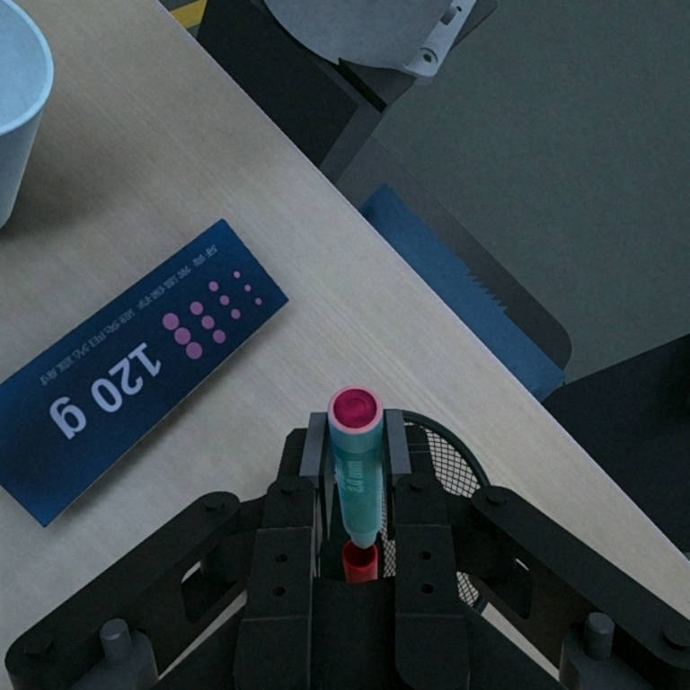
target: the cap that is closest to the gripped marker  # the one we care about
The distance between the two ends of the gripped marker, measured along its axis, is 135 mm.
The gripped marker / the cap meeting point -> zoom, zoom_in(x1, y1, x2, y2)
zoom_in(300, 490, 400, 590)
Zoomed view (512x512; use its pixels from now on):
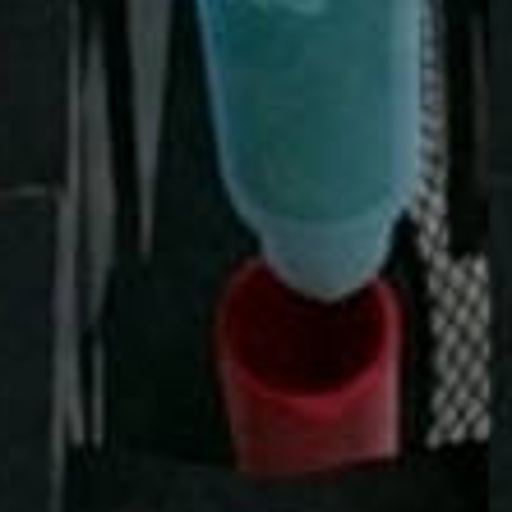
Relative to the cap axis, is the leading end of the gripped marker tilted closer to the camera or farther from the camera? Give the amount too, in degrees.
13° farther
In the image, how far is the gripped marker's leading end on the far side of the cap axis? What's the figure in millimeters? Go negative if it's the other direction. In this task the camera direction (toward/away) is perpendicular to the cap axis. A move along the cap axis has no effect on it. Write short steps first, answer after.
Leading end at [329, 283], cap at [306, 322]
Gap along the axis ≈ 3.5 mm
Pushed straight in, it lands at [330, 302]
Its miss has a component of 18.4 px farther from the camera
Scale that way ≈ 10.08 px/mm
Offset = 18.4 / 10.08 = 1.8 mm
=> 1.8
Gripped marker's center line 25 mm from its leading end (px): [323, 197]
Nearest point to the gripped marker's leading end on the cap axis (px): [304, 303]
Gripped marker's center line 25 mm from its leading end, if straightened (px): [318, 135]
